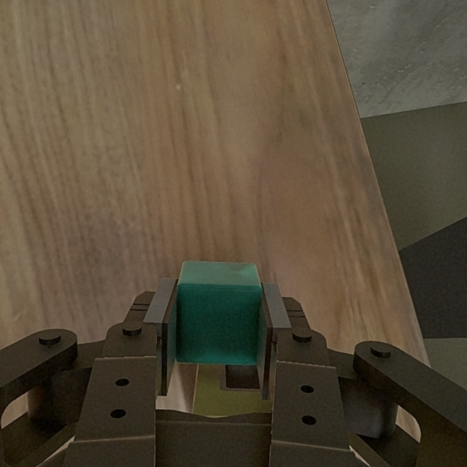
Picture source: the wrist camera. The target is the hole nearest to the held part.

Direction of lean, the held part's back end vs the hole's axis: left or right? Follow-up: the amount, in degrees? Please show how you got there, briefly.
Leading end at (216, 346)
20 mm back along its center line: (218, 292)
If it were straight, that would be at (218, 290)
The difference has a component of 0.7 px right
At about 2.97 px/mm, that's 0.7 / 2.97 = 0.2 mm
Its back end leans asin(0.2 / 20) = 1° that way, so its leading end points left
Answer: 1 degree right
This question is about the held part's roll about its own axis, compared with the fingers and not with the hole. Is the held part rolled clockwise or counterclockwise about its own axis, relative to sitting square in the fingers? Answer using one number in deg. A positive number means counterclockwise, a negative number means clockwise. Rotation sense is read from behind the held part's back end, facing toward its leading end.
1
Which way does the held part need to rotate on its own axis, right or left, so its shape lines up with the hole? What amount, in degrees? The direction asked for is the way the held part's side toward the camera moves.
1 degree left
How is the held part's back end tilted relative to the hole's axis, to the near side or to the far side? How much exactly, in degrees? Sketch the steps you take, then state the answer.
Leading end at (216, 346)
20 mm back along its center line: (218, 292)
If it were straight, that would be at (218, 290)
The difference has a component of 1.7 px to the near side
At about 0.78 px/mm, that's 1.7 / 0.78 = 2.2 mm
Its back end leans asin(2.2 / 20) = 6° that way, so its leading end points to the far side
Answer: 6 degrees to the near side
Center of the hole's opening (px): (266, 370)
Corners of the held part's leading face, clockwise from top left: (181, 329), (251, 331), (257, 366), (174, 364)
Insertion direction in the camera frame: [-0.04, 0.99, 0.13]
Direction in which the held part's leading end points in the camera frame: [-0.05, 0.97, 0.24]
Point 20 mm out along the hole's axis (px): (269, 314)
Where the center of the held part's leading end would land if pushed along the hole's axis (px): (215, 366)
